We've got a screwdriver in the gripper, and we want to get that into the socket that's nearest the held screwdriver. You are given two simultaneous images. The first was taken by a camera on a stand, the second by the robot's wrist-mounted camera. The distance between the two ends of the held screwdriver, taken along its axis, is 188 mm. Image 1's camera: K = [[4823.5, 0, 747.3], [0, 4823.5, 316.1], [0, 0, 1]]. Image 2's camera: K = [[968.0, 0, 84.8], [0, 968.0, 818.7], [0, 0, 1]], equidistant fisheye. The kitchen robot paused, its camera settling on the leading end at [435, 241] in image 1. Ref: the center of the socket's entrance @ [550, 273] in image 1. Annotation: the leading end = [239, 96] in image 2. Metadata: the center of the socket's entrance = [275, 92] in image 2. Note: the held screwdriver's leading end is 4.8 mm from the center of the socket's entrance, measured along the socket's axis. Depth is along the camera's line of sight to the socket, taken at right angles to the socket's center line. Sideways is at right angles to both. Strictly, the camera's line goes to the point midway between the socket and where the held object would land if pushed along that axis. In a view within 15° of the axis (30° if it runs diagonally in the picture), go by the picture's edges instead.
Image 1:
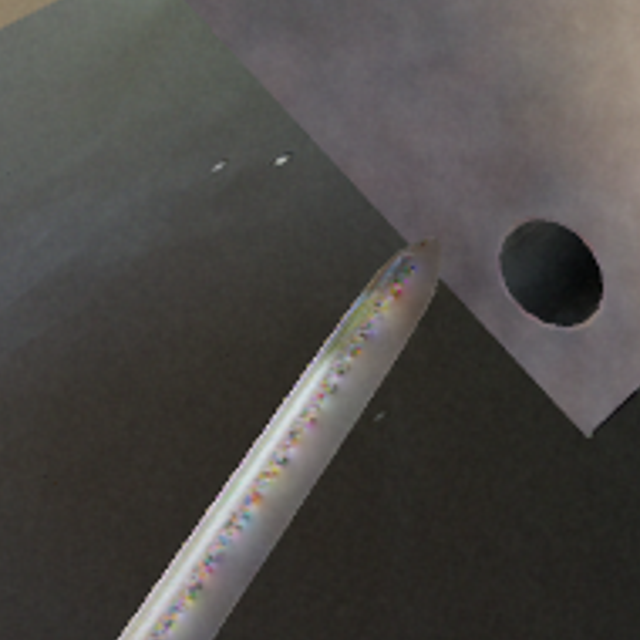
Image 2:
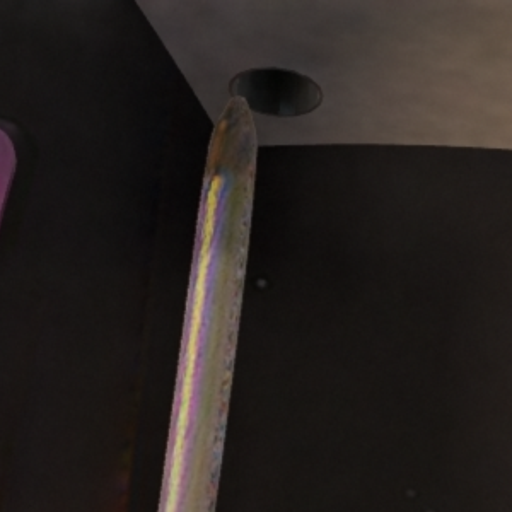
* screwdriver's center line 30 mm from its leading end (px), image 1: [215, 557]
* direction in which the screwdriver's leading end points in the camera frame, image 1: [0.38, -0.62, 0.69]
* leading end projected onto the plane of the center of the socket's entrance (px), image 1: [475, 209]
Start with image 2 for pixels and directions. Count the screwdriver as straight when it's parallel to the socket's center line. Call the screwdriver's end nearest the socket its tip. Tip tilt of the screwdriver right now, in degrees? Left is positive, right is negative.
-2°
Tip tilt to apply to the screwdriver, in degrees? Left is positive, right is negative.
+2°
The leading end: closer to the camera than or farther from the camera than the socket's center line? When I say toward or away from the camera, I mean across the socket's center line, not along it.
closer
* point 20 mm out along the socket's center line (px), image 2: [258, 286]
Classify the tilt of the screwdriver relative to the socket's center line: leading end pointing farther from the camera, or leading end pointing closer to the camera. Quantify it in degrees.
closer, 13°
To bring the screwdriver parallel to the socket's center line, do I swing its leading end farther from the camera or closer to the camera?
farther
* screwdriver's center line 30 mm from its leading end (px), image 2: [190, 444]
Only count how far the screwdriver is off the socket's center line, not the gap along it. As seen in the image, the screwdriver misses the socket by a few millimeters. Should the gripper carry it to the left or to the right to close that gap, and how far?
To the right, 3 mm
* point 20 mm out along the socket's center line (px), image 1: [381, 412]
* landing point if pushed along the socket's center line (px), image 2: [243, 53]
